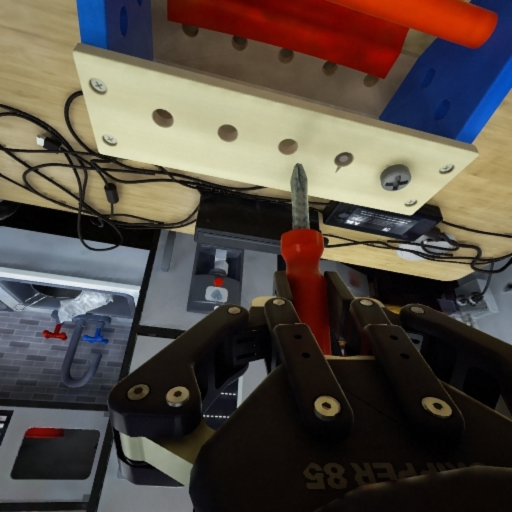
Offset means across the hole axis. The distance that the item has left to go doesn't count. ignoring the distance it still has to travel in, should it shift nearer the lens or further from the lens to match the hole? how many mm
nearer the lens, 5.0 mm

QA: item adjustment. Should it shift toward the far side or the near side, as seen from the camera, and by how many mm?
Near side, 5.0 mm

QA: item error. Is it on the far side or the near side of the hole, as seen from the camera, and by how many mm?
Far side, 5.0 mm

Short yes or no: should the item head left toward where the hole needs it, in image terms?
Yes

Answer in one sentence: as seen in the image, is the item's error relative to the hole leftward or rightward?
Its error is rightward.

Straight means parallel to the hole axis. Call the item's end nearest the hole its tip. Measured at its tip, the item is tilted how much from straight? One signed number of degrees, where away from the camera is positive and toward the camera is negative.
-9°

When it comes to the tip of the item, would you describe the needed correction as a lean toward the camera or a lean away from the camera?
Away

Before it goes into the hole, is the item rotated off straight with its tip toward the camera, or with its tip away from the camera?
It's rotated with its tip toward the camera.
